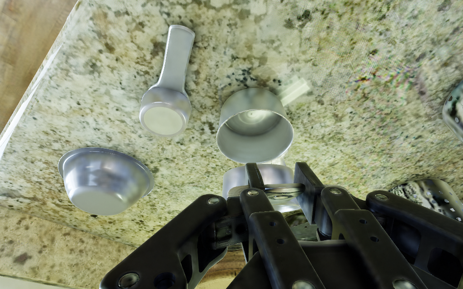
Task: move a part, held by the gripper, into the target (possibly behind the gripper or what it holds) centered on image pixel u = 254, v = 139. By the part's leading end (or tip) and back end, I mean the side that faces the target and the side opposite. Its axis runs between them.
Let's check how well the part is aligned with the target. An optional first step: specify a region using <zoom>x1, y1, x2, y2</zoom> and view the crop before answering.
<zoom>150, 10, 350, 210</zoom>
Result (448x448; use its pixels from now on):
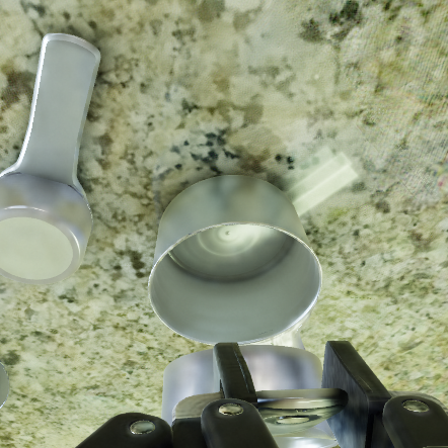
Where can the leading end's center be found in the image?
(241, 365)
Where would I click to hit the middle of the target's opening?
(235, 291)
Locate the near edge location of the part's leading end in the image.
(237, 344)
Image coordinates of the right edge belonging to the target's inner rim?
(320, 281)
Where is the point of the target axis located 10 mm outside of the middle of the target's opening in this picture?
(236, 305)
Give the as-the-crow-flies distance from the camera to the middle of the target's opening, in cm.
29.1 cm
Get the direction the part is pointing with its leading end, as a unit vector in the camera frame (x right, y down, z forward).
[-0.04, -0.93, 0.35]
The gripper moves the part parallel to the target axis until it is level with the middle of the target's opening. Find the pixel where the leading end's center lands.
(231, 278)
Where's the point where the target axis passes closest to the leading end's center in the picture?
(245, 377)
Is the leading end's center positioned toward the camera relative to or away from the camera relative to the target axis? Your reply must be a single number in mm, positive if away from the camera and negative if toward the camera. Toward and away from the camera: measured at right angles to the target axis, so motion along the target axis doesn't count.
-9.0
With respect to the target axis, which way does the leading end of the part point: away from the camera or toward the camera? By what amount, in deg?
Toward, 23°
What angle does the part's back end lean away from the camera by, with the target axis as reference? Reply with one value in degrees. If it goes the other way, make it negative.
23
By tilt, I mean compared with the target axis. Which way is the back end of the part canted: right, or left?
It's canted left.
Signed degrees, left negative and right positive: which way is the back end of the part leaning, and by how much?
-2°
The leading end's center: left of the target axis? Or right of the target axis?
Left
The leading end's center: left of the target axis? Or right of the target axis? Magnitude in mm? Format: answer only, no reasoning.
Left, 1.1 mm
